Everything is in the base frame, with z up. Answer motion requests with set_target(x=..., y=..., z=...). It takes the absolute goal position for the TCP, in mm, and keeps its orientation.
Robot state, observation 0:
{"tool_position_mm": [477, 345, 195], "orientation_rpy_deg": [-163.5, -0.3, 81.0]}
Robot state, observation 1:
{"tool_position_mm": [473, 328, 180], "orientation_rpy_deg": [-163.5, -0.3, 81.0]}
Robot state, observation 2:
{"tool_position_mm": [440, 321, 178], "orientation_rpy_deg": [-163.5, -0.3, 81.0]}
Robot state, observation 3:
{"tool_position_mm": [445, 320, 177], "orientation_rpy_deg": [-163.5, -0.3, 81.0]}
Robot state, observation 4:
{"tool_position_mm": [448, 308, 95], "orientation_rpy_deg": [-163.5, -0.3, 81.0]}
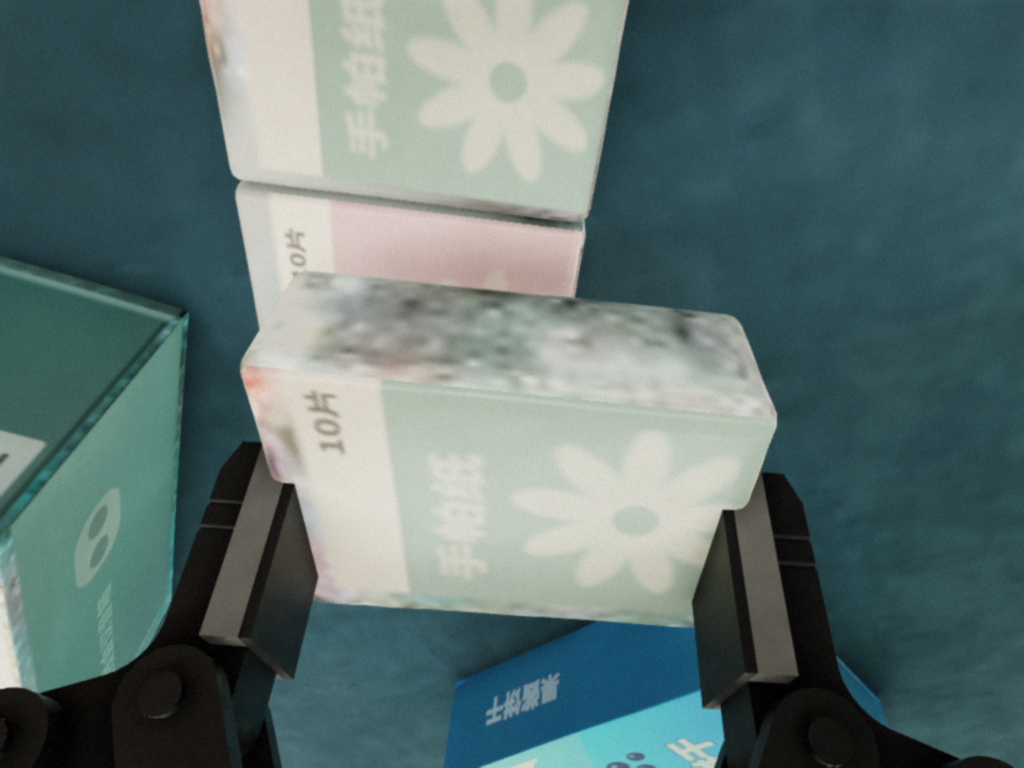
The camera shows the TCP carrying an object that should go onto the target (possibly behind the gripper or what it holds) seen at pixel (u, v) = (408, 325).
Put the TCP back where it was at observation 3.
set_target(x=445, y=320, z=177)
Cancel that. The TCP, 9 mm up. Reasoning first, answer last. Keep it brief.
Now at [448, 308, 95]
Move by [0, 0, 9]
x: 448 + 0 = 448
y: 308 + 0 = 308
z: 95 + 9 = 104
=> set_target(x=448, y=308, z=104)
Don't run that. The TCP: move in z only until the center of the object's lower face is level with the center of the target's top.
set_target(x=448, y=308, z=65)
